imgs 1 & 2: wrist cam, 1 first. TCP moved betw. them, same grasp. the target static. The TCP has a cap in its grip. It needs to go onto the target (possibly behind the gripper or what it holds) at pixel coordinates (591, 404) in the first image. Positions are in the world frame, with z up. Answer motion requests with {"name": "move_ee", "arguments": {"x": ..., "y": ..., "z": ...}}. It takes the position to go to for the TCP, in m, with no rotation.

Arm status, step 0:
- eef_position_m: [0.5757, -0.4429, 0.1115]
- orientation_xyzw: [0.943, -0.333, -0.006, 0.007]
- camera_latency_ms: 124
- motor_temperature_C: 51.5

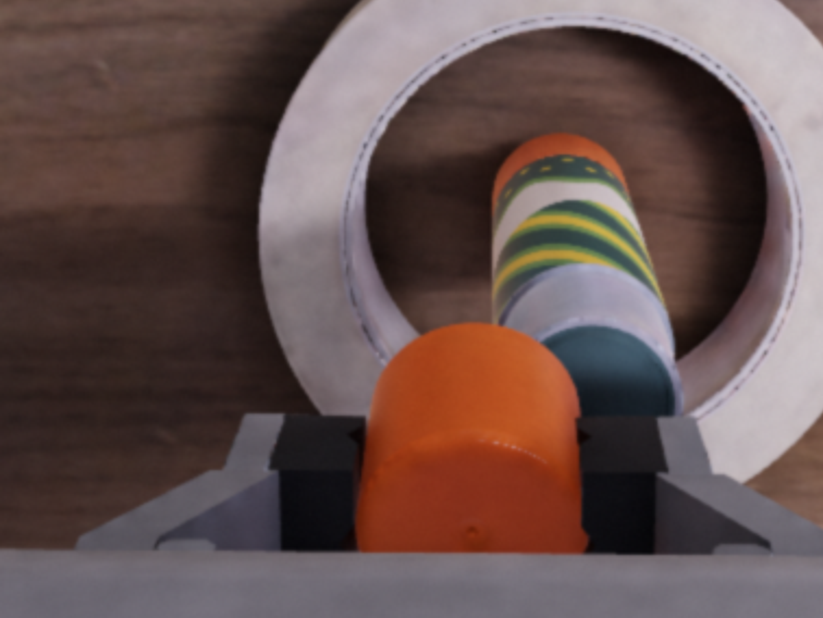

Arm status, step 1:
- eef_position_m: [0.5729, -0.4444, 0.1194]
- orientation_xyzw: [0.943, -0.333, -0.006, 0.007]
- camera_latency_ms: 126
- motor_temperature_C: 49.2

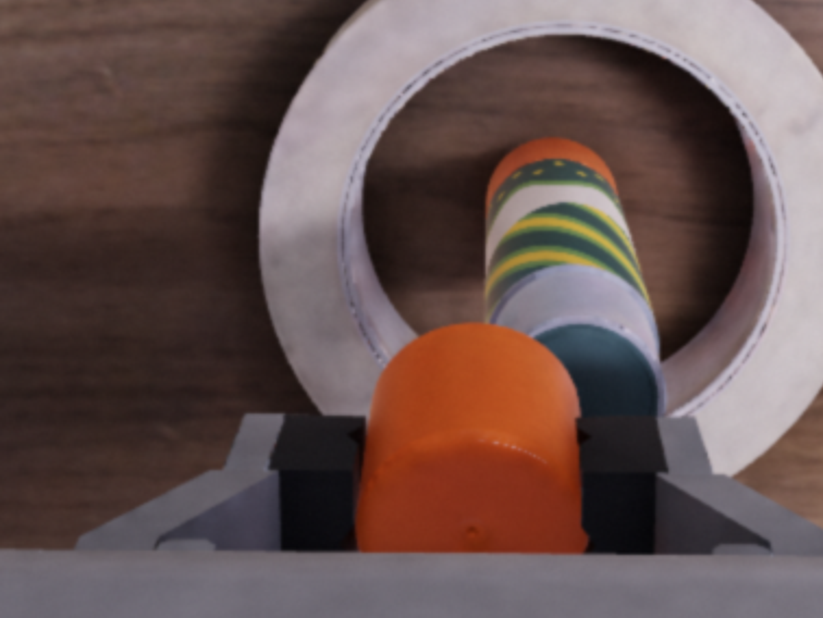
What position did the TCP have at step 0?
[0.5757, -0.4429, 0.1115]
